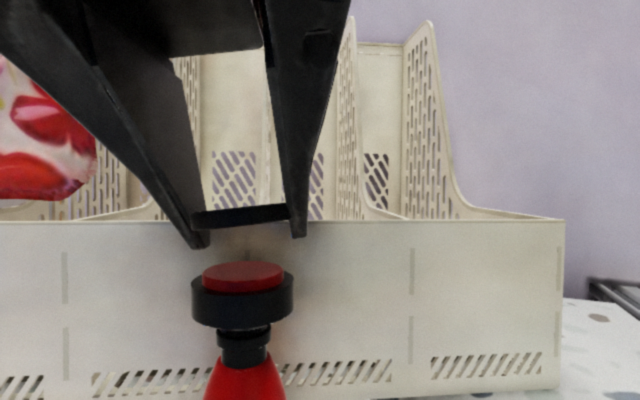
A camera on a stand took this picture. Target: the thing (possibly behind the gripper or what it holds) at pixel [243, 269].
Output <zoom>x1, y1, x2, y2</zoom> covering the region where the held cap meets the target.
<zoom>160, 160, 320, 320</zoom>
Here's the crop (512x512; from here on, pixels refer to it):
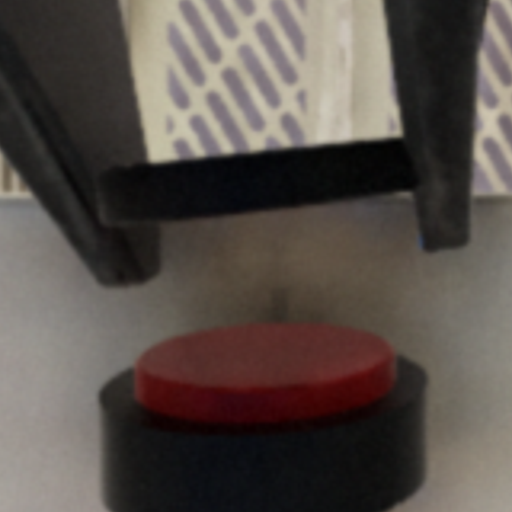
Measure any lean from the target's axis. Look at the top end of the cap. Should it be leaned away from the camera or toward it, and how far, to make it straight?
Toward the camera, 6 degrees
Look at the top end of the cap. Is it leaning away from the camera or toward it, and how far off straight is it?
Away from the camera, 6 degrees
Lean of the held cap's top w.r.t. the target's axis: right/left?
left
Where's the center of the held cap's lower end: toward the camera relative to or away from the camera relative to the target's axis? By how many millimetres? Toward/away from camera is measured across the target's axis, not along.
away, 3.2 mm
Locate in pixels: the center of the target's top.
(268, 351)
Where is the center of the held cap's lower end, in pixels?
(272, 205)
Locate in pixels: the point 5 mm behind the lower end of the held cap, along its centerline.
(267, 164)
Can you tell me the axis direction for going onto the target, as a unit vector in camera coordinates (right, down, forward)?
[-0.01, 1.00, 0.06]
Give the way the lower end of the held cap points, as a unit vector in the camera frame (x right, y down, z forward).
[0.11, 0.99, -0.02]
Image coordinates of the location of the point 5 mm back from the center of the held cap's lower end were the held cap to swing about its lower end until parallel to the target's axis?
(272, 164)
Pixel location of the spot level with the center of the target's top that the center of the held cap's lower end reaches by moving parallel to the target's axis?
(272, 344)
